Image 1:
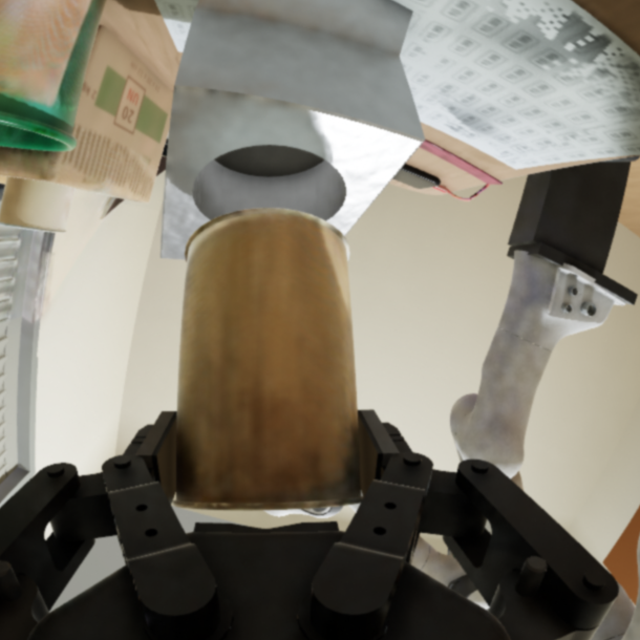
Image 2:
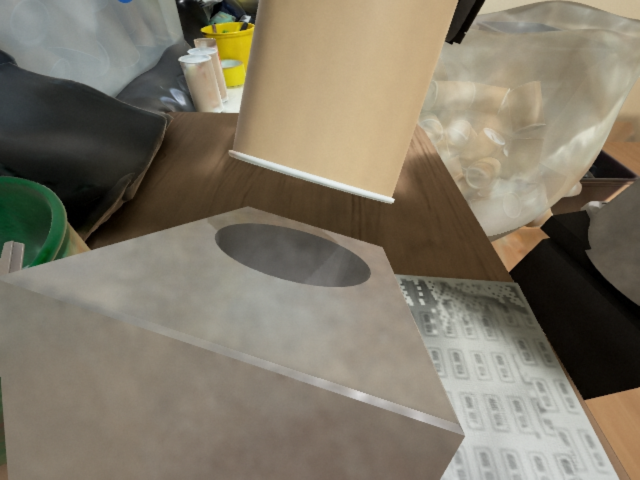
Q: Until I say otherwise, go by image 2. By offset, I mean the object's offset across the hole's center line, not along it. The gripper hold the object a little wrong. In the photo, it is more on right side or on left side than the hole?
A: Left side
